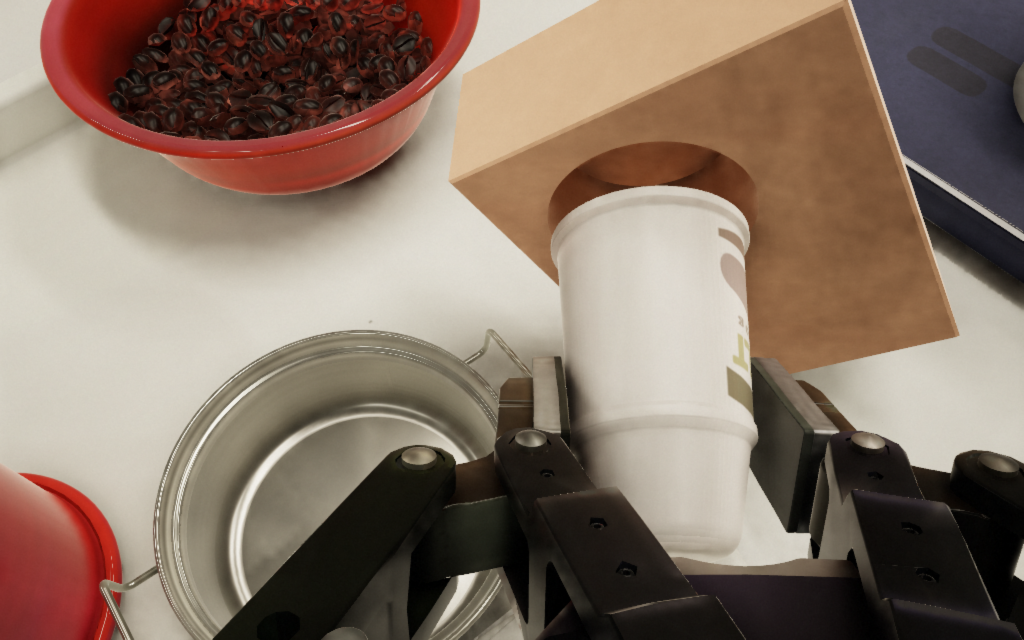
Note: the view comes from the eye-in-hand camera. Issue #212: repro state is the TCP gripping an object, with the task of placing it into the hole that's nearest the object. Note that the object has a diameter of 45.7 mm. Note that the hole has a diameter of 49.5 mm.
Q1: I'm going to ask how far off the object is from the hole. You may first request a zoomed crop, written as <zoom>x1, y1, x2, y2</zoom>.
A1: <zoom>404, 20, 1024, 640</zoom>
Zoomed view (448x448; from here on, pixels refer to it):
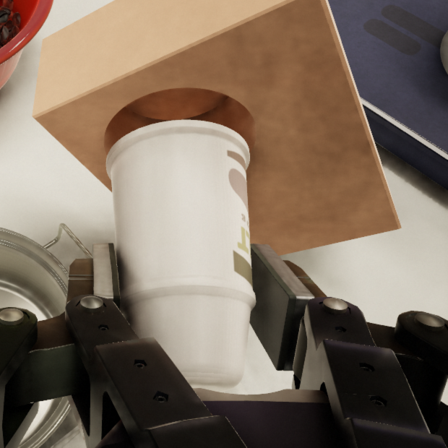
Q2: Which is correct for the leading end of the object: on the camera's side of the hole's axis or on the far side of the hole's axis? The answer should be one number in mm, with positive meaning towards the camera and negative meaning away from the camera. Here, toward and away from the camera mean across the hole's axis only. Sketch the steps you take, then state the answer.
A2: Leading end at (176, 160), hole at (178, 142)
Gap along the axis ≈ 6.5 mm
Pushed straight in, it lands at (175, 145)
Its miss has a component of 2.0 px away from the camera
Scale that way ≈ 1.94 px/mm
Offset = 2.0 / 1.94 = 1.0 mm
Answer: -1.0
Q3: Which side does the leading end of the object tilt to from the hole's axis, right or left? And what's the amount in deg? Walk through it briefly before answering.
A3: Leading end at (176, 160)
50 mm back along its center line: (185, 309)
If it were straight, that would be at (183, 302)
The difference has a component of 1.5 px right
At about 3.61 px/mm, that's 1.5 / 3.61 = 0.4 mm
Its rear end leans asin(0.4 / 50) = 0° that way
Answer: 0 degrees
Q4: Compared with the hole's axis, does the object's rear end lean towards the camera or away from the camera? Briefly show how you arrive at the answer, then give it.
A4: If it were straight, the object would be seen about 52° from end-on
It's seen about 59° from end-on
Its rear end leans 59 - 52 = 7° away from the camera, so its leading end points towards the camera
Answer: away
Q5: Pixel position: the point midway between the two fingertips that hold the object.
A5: (175, 269)
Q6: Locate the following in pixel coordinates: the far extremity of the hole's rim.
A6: (180, 186)
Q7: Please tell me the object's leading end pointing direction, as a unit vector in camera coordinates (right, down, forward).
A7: [0.03, -0.90, 0.43]
